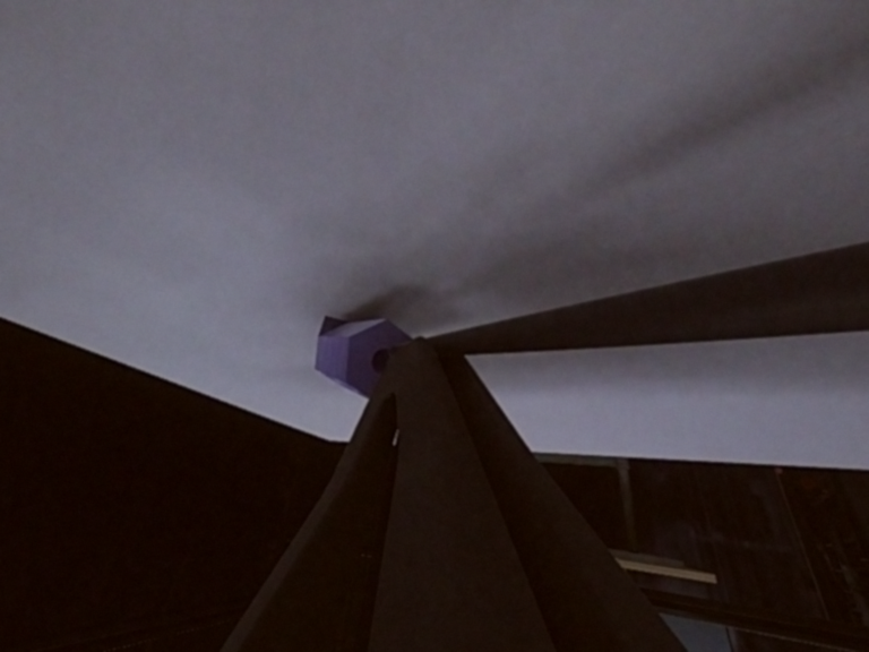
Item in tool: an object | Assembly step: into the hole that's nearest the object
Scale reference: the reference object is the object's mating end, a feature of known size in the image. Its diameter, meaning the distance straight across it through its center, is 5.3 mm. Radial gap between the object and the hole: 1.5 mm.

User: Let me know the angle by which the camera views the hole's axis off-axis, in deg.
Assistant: 22

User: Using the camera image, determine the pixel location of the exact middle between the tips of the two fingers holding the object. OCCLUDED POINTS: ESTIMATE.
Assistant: (421, 351)

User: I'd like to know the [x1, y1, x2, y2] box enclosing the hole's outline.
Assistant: [371, 348, 396, 374]

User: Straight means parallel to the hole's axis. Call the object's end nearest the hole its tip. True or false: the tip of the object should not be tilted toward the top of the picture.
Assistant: False

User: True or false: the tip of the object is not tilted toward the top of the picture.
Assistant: True

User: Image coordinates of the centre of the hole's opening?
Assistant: (384, 361)

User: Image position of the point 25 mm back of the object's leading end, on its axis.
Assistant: (432, 346)

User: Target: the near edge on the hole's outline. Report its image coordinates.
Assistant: (371, 359)

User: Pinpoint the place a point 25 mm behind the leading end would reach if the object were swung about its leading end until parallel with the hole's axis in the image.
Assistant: (432, 356)

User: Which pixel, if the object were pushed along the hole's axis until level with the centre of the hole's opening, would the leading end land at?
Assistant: (392, 352)

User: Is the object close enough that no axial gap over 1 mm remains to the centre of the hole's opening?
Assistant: Yes

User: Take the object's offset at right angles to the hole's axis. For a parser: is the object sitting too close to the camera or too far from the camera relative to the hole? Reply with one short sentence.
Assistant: It is too far from the camera.

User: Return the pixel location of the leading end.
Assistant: (393, 352)

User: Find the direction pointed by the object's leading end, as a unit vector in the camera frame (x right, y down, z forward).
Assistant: [-0.50, 0.12, 0.86]

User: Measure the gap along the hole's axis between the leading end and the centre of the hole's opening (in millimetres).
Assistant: 0

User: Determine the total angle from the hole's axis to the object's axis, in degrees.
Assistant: 6
